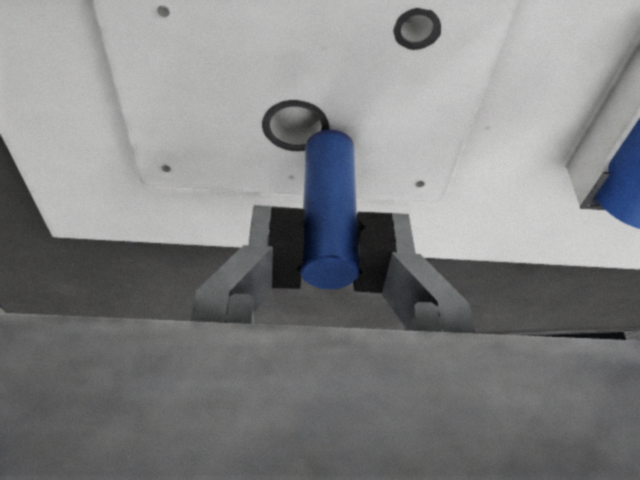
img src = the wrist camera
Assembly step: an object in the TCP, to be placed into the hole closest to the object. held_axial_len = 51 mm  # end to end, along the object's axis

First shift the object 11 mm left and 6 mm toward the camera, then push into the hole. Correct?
Yes. It's already straight, so go ahead.
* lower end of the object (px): (329, 147)
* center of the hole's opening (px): (295, 126)
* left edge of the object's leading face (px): (305, 146)
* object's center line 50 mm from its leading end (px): (329, 272)
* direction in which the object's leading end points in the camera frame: [0.01, -0.79, 0.62]
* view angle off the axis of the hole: 42.1°
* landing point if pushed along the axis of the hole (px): (329, 140)
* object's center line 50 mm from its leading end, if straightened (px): (328, 275)
